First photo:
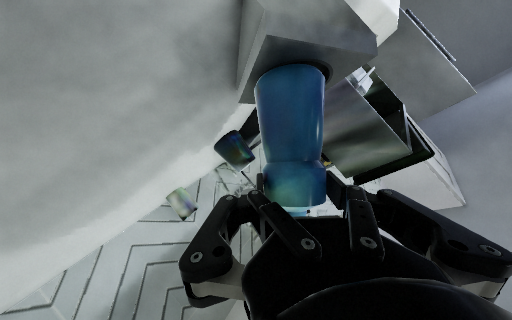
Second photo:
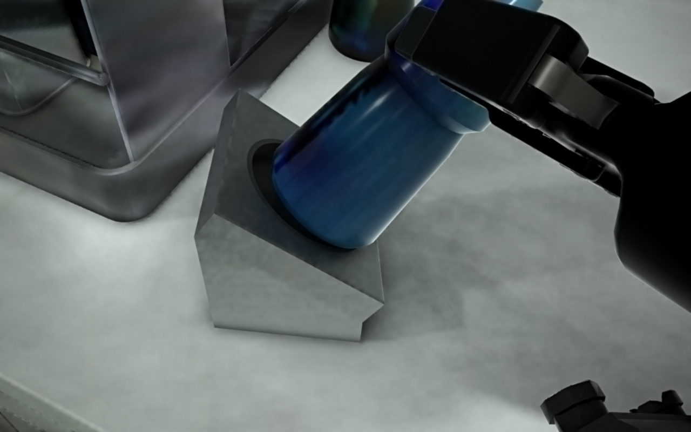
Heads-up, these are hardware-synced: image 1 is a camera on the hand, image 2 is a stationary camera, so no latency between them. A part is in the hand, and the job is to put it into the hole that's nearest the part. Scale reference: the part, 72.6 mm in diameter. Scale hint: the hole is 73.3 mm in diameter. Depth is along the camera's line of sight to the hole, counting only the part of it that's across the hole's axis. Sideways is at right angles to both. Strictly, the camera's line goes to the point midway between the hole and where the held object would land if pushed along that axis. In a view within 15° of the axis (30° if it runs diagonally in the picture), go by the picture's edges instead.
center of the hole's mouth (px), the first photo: (292, 83)
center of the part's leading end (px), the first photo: (287, 83)
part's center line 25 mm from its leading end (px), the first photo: (289, 107)
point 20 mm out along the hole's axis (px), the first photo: (294, 101)
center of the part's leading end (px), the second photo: (321, 199)
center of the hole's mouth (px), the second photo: (308, 193)
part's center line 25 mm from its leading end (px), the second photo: (350, 169)
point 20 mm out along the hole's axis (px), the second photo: (331, 169)
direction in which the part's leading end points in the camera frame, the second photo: [-0.63, 0.61, 0.47]
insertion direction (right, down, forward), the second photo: [-0.63, 0.61, 0.48]
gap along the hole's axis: 2.1 mm
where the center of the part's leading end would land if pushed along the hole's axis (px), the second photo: (319, 201)
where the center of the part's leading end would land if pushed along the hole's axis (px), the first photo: (287, 81)
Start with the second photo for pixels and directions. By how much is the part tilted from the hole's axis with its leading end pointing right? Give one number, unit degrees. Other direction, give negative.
0
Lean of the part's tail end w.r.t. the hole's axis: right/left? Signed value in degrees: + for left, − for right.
0
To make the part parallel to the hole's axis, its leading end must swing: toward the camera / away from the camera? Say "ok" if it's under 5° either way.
ok
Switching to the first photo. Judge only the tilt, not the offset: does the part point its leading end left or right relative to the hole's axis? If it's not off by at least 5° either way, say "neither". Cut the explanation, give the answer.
neither
